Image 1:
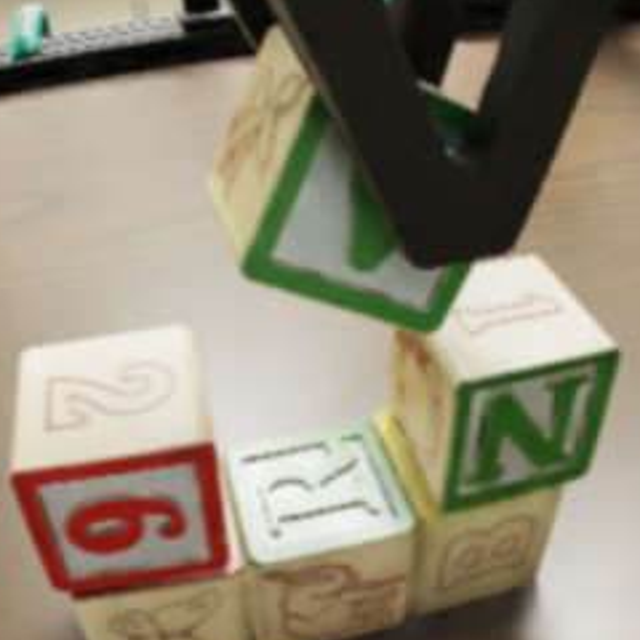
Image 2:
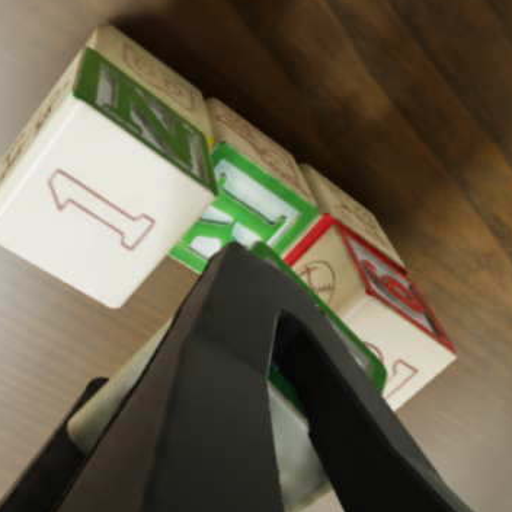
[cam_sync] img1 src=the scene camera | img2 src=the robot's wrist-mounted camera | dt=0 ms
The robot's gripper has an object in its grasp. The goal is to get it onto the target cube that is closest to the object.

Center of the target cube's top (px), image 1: [315, 485]
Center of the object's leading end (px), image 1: [311, 264]
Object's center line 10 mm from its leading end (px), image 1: [339, 201]
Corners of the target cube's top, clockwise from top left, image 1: [218, 445], [368, 414], [423, 528], [249, 568]
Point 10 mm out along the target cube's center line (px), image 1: [314, 446]
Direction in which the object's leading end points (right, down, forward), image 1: [-0.35, 0.86, 0.37]
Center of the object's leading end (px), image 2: [264, 356]
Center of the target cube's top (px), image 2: [232, 225]
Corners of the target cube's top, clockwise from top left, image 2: [221, 137], [324, 211], [241, 301], [139, 240]
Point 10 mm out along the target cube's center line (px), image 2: [237, 248]
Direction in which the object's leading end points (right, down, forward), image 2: [0.31, -0.29, 0.90]
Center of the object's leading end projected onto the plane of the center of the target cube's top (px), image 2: [232, 223]
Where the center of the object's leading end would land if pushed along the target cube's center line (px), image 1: [317, 487]
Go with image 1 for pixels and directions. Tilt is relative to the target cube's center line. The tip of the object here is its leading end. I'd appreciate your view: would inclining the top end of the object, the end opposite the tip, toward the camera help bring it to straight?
Yes
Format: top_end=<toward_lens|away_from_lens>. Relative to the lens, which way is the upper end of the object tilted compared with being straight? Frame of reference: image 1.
top_end=away_from_lens
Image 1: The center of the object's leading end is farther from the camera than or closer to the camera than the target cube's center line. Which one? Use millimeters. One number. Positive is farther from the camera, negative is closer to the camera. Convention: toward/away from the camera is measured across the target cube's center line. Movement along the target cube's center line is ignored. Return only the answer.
-0.4
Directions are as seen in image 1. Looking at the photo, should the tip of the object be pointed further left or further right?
It should be pointed further right.
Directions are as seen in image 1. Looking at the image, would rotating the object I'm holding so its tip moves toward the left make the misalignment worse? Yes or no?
Yes
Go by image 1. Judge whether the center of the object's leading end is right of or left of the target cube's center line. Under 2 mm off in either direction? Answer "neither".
neither
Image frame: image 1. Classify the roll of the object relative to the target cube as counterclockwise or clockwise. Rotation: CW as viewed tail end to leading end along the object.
Clockwise
